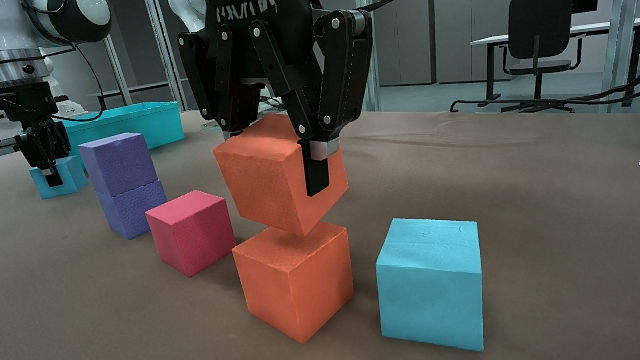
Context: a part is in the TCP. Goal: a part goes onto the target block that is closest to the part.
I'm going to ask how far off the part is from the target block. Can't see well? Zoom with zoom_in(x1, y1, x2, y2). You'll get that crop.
zoom_in(220, 110, 430, 320)
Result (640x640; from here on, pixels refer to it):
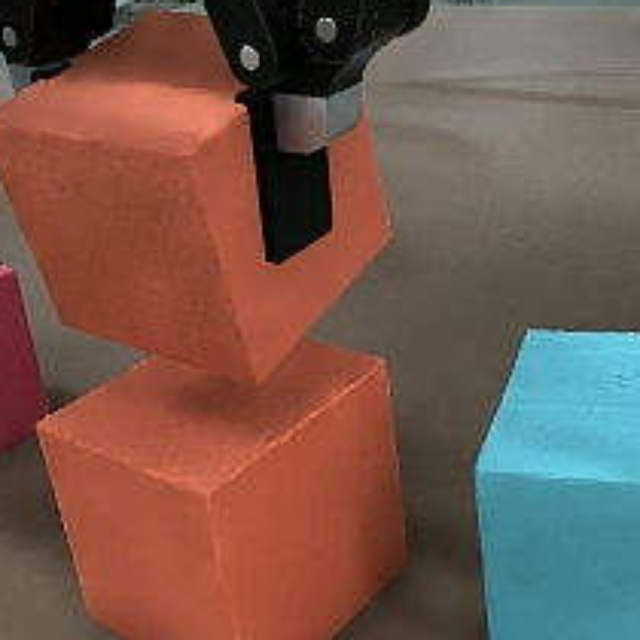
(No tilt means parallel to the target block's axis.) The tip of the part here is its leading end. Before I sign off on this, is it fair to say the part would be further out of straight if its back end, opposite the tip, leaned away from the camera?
No
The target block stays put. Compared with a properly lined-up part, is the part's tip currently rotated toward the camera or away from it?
The tip is rotated 9.7° away from the camera.
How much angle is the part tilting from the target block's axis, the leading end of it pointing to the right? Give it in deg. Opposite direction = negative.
4.4
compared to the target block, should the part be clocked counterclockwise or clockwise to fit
clockwise
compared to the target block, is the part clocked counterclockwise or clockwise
counterclockwise
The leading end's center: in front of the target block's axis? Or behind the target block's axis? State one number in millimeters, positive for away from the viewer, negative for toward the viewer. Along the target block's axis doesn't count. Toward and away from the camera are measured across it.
10.0
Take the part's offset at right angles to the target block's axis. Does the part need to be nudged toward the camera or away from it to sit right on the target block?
Toward it
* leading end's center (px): (227, 283)
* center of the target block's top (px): (212, 389)
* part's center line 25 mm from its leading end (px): (203, 197)
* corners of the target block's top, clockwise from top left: (33, 420), (218, 311), (388, 358), (203, 496)
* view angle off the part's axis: 56.8 degrees
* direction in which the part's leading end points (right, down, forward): [0.19, 0.84, 0.51]
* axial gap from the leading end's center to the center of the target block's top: 22.3 mm
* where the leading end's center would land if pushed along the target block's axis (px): (242, 363)
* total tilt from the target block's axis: 10.6 degrees
